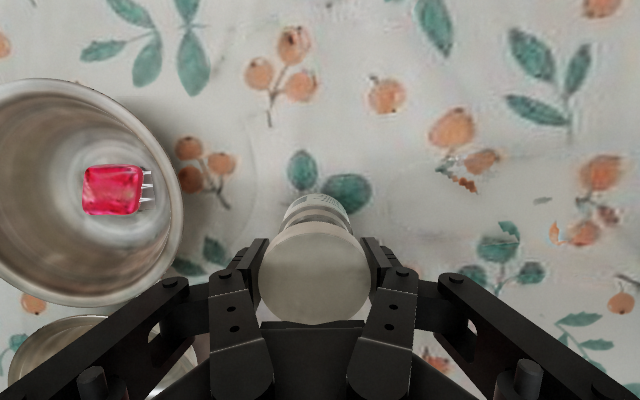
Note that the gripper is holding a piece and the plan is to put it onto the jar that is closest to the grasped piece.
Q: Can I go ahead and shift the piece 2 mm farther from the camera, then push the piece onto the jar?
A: No. Tilt the piece's back end 5 degrees closer to the camera, pivoting on its leading end. Then make that move, and guide it straight on.
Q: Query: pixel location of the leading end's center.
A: (314, 269)
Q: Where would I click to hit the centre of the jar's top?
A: (315, 249)
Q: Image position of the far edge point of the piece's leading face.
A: (313, 312)
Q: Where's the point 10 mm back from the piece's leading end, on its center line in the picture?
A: (314, 281)
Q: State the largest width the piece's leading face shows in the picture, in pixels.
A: 104 px
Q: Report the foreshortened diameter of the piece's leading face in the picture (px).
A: 91 px
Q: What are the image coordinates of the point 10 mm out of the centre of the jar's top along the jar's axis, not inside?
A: (315, 256)
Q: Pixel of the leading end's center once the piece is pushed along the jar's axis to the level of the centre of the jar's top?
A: (315, 246)
